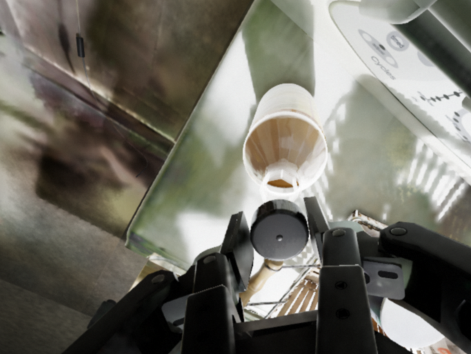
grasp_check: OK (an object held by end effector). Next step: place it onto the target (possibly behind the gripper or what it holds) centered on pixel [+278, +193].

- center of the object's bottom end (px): x=278, y=224
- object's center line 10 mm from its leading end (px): x=279, y=234
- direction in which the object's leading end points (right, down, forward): [0.03, -0.42, 0.91]
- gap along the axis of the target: 34.9 mm
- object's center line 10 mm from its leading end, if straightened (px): x=277, y=237
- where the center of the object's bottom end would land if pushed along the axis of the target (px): x=281, y=190
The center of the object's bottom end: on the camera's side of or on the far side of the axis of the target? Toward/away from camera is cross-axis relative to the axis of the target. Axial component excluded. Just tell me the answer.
camera's side
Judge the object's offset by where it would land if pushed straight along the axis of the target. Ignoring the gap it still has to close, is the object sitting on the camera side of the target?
Yes
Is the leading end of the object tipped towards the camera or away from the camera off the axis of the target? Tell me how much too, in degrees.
11.0° away
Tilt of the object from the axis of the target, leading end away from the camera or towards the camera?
away
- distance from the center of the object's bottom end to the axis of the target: 3.4 mm
